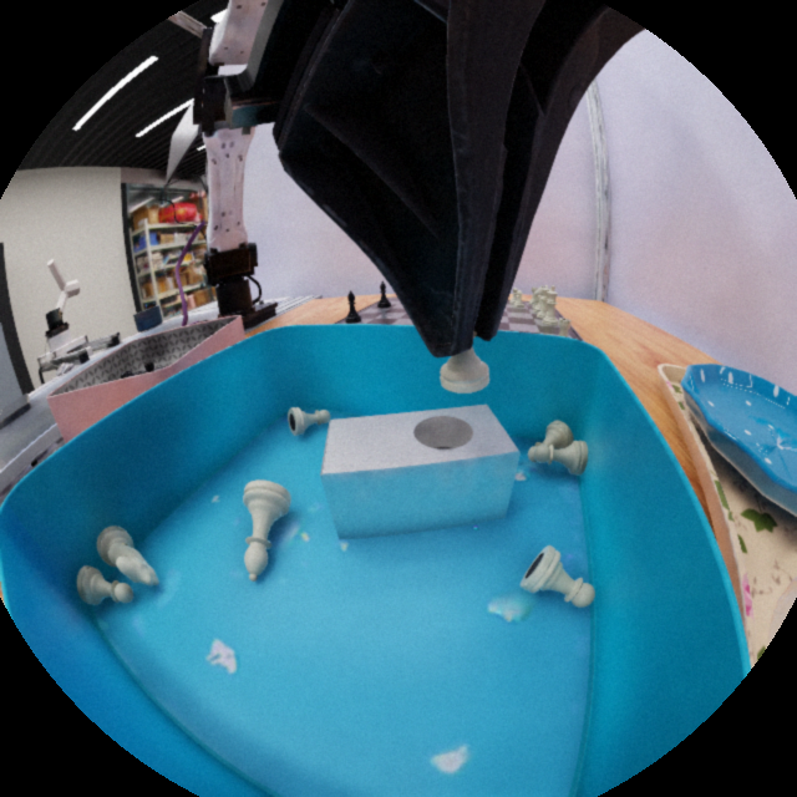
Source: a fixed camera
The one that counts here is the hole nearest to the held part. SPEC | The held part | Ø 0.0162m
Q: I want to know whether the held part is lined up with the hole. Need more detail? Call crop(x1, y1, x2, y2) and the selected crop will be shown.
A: crop(370, 320, 550, 500)
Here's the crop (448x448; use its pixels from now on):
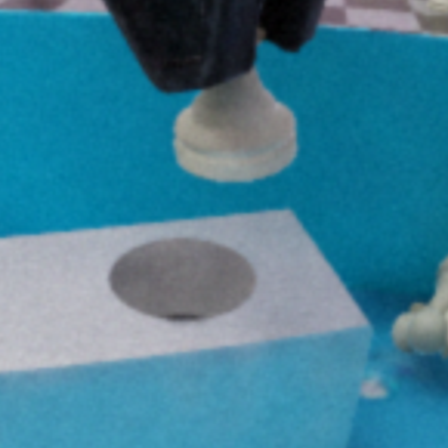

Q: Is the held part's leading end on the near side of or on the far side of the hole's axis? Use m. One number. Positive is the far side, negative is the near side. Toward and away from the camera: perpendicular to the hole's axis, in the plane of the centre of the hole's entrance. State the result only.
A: 0.002
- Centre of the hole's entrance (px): [182, 276]
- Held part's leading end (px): [236, 151]
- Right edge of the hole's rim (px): [256, 279]
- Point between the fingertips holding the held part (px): [289, 49]
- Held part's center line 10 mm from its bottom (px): [232, 82]
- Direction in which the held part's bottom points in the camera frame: [0.15, 0.85, 0.51]
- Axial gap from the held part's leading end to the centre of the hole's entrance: 0.019 m
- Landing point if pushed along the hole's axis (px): [230, 270]
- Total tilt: 7°
